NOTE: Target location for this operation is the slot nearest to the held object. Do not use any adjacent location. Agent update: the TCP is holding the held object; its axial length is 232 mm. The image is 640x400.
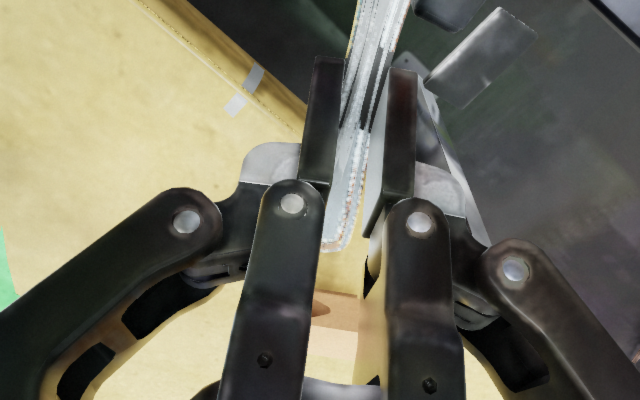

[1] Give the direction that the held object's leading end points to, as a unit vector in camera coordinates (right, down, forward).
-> [-0.15, 0.63, 0.76]
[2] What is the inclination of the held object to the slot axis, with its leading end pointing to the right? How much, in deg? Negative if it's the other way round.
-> 0
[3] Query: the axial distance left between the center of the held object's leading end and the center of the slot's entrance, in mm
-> 32 mm
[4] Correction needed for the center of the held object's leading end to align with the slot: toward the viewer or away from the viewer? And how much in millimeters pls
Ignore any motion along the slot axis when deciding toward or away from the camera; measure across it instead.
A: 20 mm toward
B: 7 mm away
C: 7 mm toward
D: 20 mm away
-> C
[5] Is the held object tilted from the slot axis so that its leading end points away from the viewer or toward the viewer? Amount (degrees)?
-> 0°
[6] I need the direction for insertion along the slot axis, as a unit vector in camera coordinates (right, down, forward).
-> [-0.16, 0.64, 0.76]
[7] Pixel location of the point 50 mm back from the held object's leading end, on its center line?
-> [343, 155]
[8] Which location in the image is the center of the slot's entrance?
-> [304, 306]
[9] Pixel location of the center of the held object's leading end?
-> [317, 249]
